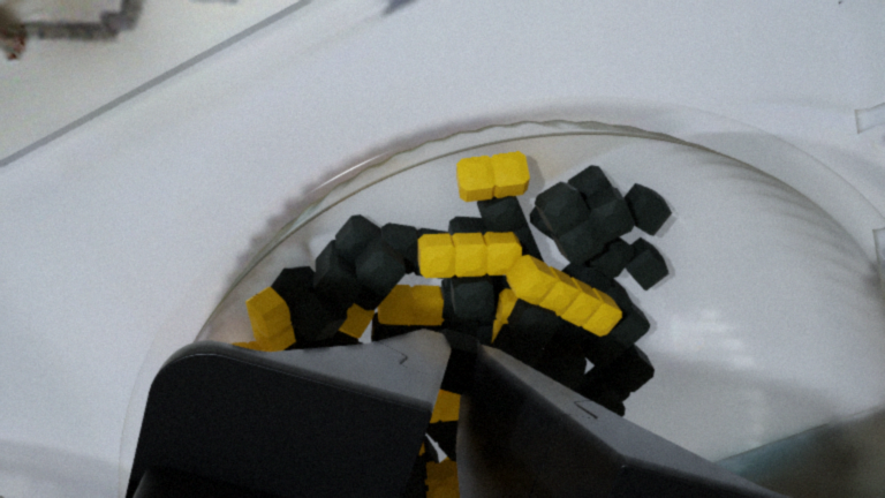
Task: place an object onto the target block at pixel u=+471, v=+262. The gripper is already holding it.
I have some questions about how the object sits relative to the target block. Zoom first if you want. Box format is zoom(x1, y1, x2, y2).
zoom(280, 120, 610, 450)
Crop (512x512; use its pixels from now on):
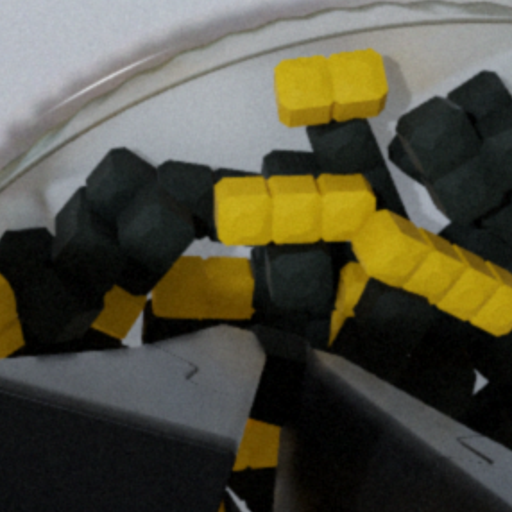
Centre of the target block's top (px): (297, 222)
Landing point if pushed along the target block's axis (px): (238, 223)
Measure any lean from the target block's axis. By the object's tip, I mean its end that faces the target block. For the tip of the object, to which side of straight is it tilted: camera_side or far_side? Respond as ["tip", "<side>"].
["tip", "far_side"]
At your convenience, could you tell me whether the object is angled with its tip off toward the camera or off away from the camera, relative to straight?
Away
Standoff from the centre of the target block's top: 34.6 mm
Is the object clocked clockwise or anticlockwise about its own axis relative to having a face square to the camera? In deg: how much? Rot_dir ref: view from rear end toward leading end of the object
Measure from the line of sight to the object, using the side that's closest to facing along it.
17° clockwise
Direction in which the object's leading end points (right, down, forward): [0.02, -0.37, 0.93]
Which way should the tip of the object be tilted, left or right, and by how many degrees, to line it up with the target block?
Left, 6 degrees
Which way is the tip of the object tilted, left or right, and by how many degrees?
Right, 6 degrees
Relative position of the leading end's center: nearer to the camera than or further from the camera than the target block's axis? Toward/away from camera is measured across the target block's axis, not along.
Nearer
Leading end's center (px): (270, 362)
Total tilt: 9°
